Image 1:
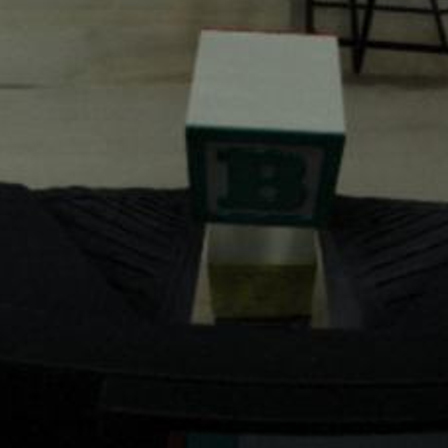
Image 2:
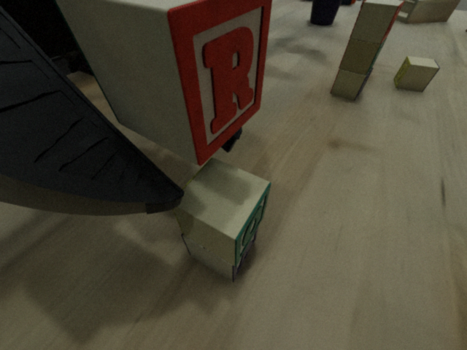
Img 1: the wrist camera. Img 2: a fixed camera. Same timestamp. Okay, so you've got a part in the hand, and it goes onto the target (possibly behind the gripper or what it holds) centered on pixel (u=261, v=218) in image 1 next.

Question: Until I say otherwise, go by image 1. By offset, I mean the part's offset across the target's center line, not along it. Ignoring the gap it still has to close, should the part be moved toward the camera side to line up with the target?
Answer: No
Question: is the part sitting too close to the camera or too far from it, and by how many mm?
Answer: too close to the camera, 9 mm
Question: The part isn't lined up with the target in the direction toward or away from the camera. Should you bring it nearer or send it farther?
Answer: Farther
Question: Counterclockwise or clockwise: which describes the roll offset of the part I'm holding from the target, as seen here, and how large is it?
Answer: Clockwise, 3°.
